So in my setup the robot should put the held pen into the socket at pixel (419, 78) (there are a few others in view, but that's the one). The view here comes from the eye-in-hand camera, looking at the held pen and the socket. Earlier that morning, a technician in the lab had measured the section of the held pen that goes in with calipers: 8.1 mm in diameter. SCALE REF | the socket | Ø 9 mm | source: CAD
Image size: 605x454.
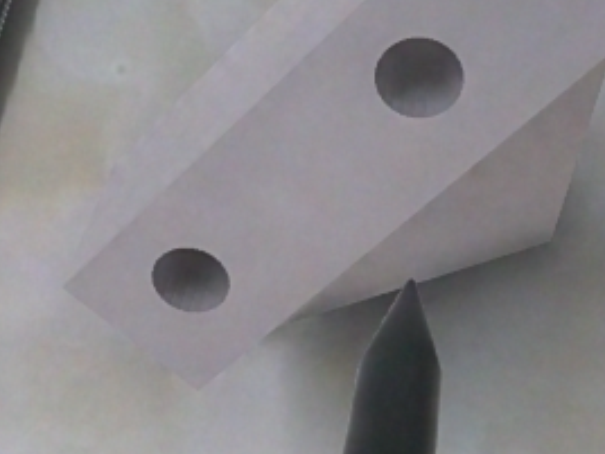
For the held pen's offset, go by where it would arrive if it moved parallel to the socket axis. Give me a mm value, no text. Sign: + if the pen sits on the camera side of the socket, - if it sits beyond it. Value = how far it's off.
-18

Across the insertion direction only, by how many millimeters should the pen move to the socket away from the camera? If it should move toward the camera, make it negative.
-18 mm

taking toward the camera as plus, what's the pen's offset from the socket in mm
-18 mm
